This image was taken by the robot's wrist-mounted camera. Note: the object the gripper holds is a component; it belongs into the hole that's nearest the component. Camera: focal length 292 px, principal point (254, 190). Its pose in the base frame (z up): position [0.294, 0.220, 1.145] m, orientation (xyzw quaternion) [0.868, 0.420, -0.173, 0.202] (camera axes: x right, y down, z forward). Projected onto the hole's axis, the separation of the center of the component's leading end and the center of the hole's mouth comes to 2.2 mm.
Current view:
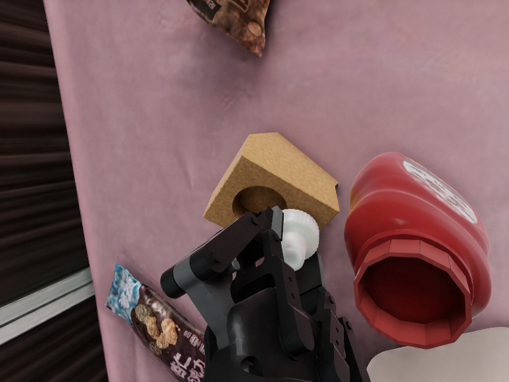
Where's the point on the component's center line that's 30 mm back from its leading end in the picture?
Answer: (289, 257)
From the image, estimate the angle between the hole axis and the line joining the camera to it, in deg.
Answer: 37.4 deg
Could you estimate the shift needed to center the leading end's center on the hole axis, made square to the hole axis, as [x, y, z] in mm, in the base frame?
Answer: [-25.6, -5.0, 13.9]
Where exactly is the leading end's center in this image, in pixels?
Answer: (292, 230)
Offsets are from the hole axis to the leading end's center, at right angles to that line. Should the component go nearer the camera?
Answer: Yes
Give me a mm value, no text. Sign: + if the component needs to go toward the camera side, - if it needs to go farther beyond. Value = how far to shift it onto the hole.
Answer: 14.9
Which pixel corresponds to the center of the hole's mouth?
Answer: (259, 209)
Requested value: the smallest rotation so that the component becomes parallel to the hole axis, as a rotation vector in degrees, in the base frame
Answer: [0, 5, 0]
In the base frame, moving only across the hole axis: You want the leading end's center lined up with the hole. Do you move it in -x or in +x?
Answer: -x
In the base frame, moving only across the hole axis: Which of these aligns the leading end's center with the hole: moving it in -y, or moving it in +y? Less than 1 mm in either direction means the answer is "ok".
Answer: -y
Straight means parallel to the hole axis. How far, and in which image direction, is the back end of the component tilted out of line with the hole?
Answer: 3.5° to the left
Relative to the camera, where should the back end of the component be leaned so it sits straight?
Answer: Away from the camera
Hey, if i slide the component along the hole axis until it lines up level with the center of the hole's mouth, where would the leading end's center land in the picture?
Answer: (292, 228)
